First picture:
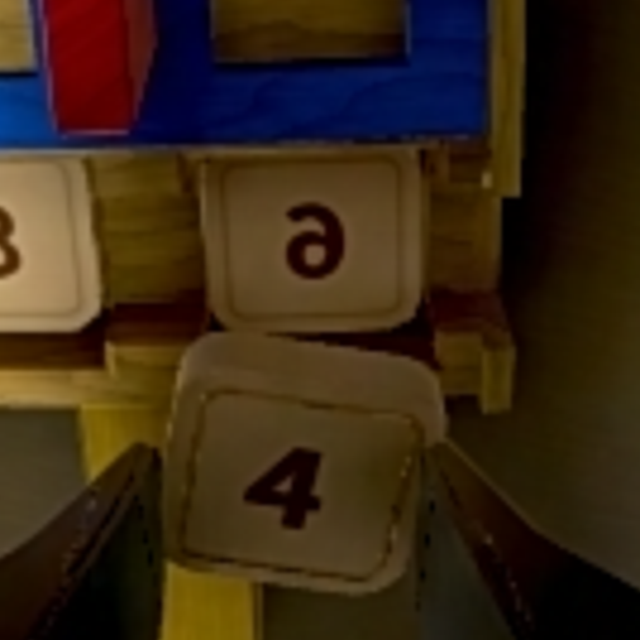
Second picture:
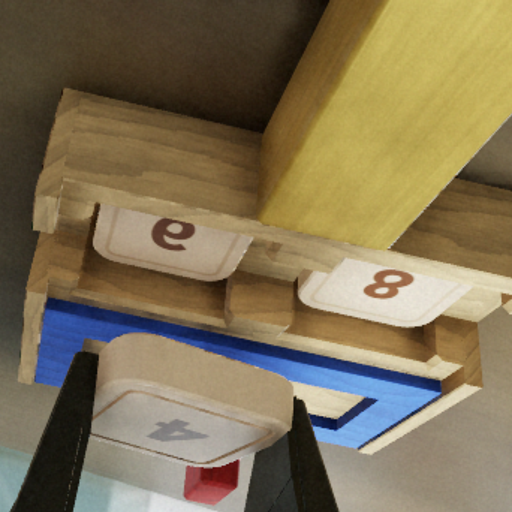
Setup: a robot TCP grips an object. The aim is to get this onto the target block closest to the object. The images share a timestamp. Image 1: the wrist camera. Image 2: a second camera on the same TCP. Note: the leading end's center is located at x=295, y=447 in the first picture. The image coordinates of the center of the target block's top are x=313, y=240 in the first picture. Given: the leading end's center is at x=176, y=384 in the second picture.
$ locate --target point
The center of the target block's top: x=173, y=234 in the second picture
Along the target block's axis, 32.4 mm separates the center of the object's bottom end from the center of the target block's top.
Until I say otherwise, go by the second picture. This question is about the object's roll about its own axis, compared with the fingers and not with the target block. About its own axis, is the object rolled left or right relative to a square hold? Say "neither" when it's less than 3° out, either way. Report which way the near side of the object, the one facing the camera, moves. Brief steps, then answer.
Across its leading end, its midline runs from x=91, y=357 to x=257, y=408
Square in the fingers, that would run from x=86, y=364 to x=265, y=403
So it's rolled about 12° right
Answer: Right

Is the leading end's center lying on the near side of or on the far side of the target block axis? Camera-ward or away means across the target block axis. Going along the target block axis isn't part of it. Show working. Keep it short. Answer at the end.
The second picture: leading end at x=176, y=384, target block at x=173, y=234
The first picture: leading end at x=295, y=447, target block at x=313, y=240
Let g be the gap along the axis, d the offset away from the second picture's camera, and s the offset to the right in the second picture
s ≈ 4.0 mm
In the second picture it looks 22.3 mm out along the axis: 0.83 g + 0.56 d - 0.01 s = 22.3
In the first picture it looks 22.6 mm out along the axis: 0.47 g - 0.87 d + 0.13 s = 22.6
Solving: g = 32.3 mm, d = -7.9 mm
Answer: Near side

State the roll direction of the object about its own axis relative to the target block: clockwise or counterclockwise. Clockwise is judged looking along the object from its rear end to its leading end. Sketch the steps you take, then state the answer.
Across its leading end, its midline runs from x=91, y=357 to x=257, y=408
Matched to the target block, that would run from x=86, y=365 to x=266, y=402
So it's rolled about 13° clockwise
Answer: Clockwise

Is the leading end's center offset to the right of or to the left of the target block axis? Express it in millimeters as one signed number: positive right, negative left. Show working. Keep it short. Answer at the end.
Leading end at x=176, y=384, target block at x=173, y=234
Gap along the axis ≈ 32.4 mm
Pushed straight on, it lands at x=198, y=211
Its miss has a component of 22.3 px right
Scale that way ≈ 5.64 px/mm
Offset = 22.3 / 5.64 = 4.0 mm
Answer: +4.0

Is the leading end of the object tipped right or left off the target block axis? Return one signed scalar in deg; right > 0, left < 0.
0

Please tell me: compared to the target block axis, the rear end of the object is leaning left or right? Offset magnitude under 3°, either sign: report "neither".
neither

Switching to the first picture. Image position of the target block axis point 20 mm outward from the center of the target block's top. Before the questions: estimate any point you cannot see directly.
x=316, y=323

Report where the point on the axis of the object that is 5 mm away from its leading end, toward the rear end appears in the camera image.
x=295, y=475

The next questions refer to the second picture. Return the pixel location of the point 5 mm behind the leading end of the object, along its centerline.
x=172, y=415

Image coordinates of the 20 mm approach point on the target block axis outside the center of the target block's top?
x=159, y=331

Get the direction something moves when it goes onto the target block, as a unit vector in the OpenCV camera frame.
[0.16, -0.86, 0.48]

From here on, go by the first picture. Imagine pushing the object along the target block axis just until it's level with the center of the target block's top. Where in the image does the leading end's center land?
x=294, y=298

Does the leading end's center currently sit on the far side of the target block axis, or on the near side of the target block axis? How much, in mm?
8.4 mm to the far side

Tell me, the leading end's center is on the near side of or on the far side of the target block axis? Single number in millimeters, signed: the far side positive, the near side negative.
+8.4
